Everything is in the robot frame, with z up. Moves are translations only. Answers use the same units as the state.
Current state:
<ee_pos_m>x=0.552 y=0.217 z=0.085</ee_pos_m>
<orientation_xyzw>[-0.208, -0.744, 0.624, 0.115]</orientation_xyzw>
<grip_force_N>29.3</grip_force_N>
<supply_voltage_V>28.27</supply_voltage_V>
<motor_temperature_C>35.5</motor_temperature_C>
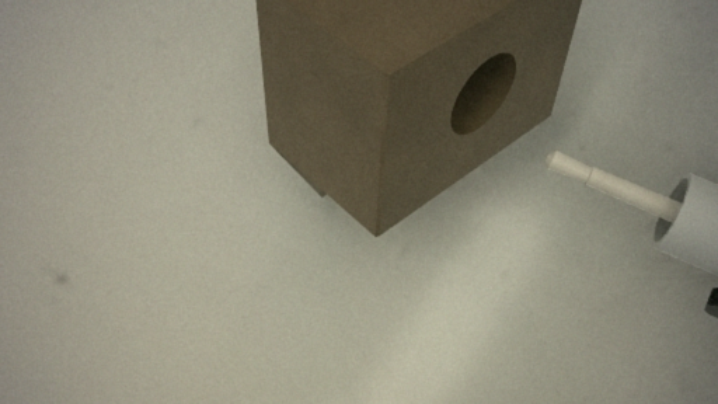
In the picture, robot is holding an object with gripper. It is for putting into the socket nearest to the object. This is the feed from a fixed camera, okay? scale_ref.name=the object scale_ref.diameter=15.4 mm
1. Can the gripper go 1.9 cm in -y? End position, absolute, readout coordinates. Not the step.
x=0.552 y=0.198 z=0.085
